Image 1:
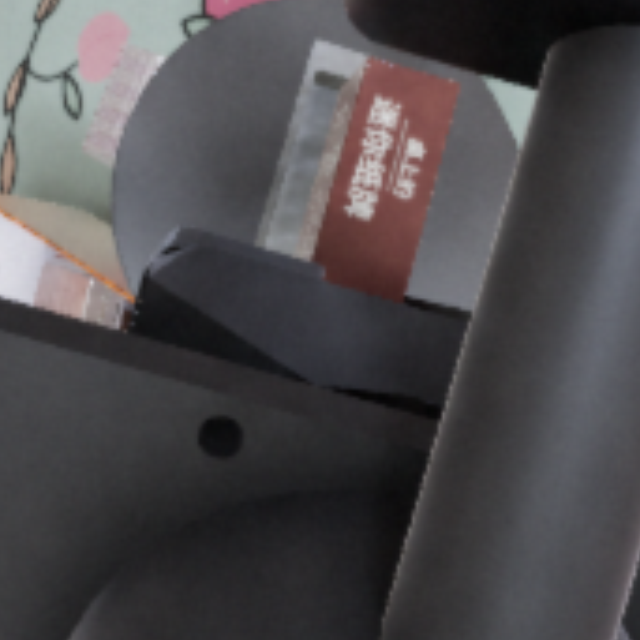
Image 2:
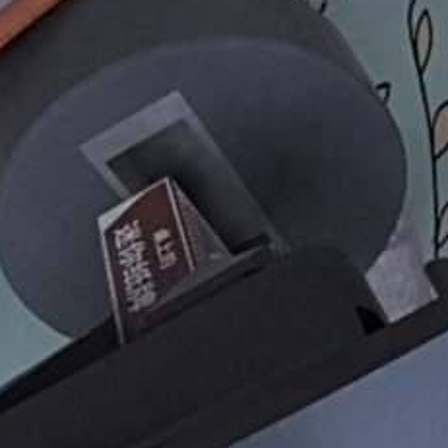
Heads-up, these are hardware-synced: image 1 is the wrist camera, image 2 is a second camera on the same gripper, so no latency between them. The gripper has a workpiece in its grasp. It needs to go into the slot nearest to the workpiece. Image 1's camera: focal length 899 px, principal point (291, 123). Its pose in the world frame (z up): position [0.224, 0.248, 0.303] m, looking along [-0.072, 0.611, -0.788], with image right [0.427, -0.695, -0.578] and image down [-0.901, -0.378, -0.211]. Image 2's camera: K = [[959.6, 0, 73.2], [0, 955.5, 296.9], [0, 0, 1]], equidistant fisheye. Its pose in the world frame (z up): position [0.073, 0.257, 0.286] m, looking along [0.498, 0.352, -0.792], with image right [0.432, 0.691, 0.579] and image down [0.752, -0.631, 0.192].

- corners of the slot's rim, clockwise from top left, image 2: (104, 162), (183, 117), (294, 273), (225, 308)
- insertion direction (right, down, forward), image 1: [-0.10, 0.12, 0.99]
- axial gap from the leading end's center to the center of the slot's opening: 0.0229 m
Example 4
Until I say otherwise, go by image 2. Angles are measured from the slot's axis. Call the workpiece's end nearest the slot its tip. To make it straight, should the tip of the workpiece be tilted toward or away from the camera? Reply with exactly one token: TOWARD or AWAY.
TOWARD
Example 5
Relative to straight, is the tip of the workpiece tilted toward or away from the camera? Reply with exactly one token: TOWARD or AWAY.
AWAY
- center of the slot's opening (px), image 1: (322, 197)
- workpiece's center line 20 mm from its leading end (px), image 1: (357, 222)
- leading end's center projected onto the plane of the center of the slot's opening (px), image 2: (183, 215)
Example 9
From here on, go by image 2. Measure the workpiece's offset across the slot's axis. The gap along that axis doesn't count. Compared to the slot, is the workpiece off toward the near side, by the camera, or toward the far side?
Toward the near side, 4.5 mm.
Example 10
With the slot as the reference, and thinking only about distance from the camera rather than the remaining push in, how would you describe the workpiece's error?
Closer to the camera than the target
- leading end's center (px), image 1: (344, 221)
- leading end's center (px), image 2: (200, 277)
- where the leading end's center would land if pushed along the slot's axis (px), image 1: (330, 223)
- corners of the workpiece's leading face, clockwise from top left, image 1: (340, 85), (417, 107), (348, 362), (269, 339)
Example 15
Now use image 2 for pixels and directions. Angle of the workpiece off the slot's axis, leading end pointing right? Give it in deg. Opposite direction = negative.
-1
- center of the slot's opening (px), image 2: (206, 221)
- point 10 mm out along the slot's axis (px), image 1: (328, 195)
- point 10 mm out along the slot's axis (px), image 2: (214, 247)
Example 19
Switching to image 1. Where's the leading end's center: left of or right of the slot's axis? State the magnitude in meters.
0.0021 m right
